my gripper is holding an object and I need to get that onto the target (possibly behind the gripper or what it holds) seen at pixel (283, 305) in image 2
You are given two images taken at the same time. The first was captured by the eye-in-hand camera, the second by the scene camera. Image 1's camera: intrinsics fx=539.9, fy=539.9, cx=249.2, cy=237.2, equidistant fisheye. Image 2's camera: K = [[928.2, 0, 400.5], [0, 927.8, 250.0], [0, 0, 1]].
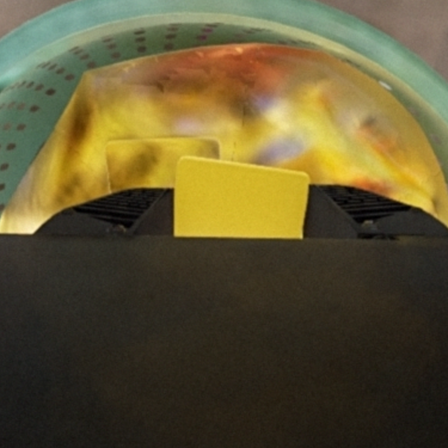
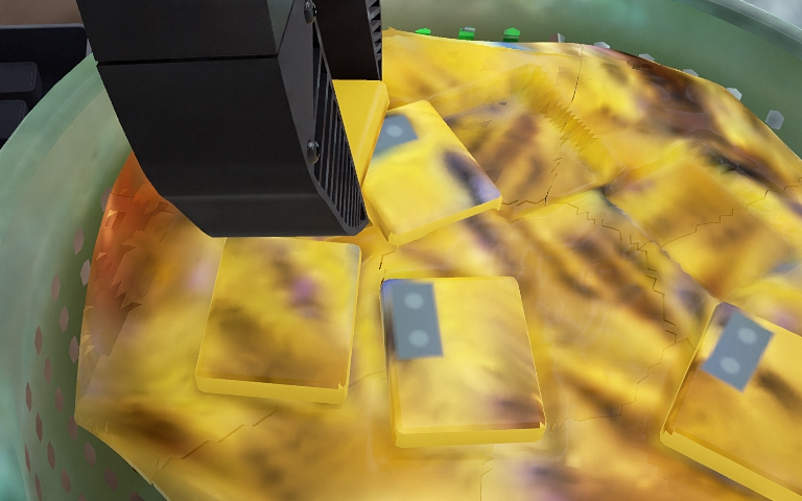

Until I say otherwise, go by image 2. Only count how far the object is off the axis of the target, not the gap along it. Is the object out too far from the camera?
Yes

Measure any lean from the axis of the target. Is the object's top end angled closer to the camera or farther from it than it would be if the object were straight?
It's angled farther from the camera.

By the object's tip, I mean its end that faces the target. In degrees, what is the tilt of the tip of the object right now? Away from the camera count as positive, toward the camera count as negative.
-2°

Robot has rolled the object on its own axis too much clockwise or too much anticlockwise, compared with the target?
clockwise

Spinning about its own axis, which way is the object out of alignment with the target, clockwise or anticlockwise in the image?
It's out clockwise.

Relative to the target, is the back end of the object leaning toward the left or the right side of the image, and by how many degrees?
Toward the left side, 15 degrees

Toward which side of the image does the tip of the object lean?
Right

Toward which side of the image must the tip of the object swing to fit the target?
Left

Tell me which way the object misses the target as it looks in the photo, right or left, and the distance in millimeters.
Right, 4.9 millimeters

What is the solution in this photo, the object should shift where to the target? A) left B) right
A

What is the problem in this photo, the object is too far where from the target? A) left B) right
B
